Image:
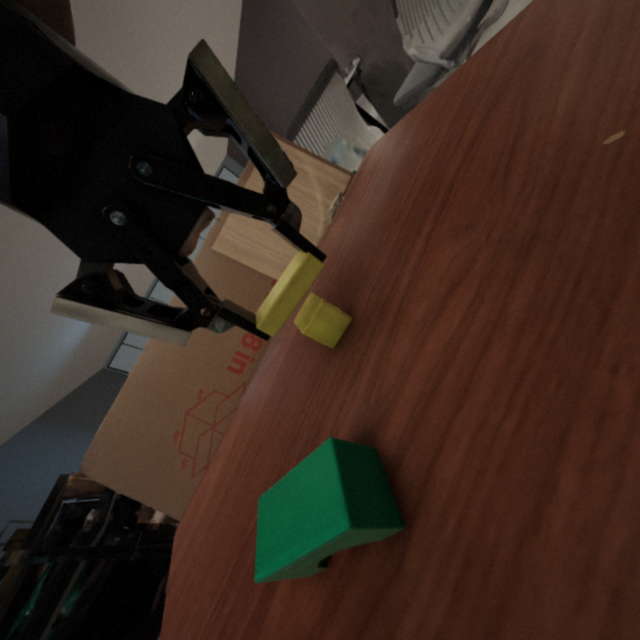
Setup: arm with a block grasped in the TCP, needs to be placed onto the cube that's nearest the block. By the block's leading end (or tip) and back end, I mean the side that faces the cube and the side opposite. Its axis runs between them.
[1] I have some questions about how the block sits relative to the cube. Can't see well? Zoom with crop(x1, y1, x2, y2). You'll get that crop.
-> crop(220, 240, 350, 370)
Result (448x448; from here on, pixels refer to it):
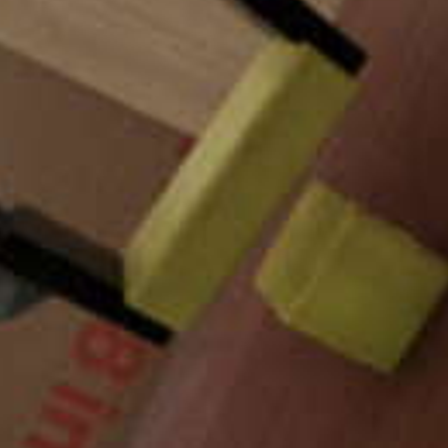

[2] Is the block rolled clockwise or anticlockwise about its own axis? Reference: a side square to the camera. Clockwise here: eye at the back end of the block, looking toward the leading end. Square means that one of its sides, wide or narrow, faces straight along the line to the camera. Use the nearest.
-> clockwise

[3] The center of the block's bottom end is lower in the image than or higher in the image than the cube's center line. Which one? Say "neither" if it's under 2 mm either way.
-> higher

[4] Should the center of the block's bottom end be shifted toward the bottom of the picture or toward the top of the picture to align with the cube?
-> down

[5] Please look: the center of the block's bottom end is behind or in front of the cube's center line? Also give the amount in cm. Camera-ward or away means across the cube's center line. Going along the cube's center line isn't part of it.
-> in front, 0.28 cm

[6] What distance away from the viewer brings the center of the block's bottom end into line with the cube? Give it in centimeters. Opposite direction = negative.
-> 0.28

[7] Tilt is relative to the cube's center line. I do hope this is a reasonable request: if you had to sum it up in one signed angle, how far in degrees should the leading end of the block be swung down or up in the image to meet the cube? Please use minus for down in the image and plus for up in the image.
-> +4°

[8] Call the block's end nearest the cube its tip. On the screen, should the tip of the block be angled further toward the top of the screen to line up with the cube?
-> Yes
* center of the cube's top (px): (298, 246)
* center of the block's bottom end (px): (260, 198)
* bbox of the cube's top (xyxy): [249, 178, 356, 325]
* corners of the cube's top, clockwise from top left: (311, 178), (356, 204), (282, 325), (249, 282)
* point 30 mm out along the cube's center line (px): (180, 181)
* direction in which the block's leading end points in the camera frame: [0.75, 0.49, 0.44]
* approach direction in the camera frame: [0.78, 0.43, 0.45]
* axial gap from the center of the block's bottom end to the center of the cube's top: 1.42 cm
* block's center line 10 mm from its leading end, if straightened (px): (220, 174)
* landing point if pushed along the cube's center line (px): (314, 229)
